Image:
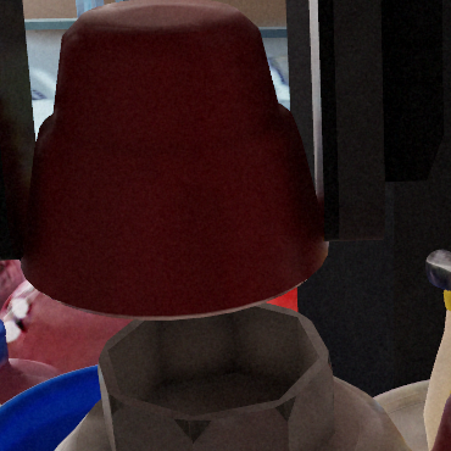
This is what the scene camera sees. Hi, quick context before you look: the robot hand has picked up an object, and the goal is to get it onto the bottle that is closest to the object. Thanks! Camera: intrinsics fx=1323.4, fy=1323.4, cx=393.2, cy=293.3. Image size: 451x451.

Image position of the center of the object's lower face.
(177, 257)
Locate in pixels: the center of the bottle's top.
(214, 353)
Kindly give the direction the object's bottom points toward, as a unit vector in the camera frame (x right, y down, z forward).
[0.00, 0.90, 0.43]
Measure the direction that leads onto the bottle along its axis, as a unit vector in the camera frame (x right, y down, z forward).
[0.00, 0.86, 0.50]
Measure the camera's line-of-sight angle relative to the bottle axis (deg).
58
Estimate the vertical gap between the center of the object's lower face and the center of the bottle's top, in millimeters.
13.4
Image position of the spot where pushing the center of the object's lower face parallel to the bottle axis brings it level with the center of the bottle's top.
(186, 354)
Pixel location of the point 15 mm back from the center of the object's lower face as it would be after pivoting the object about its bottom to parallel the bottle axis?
(166, 137)
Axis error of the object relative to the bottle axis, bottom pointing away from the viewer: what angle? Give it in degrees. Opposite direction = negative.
-5
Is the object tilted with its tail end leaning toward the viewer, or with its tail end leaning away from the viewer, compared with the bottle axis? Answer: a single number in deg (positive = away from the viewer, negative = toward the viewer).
5
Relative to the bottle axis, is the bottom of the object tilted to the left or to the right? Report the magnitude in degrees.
1° left
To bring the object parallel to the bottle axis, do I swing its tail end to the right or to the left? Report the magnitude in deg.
1° left
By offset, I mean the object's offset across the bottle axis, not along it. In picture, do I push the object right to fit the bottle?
Yes
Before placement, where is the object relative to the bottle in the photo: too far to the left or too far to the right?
It's too far to the left.
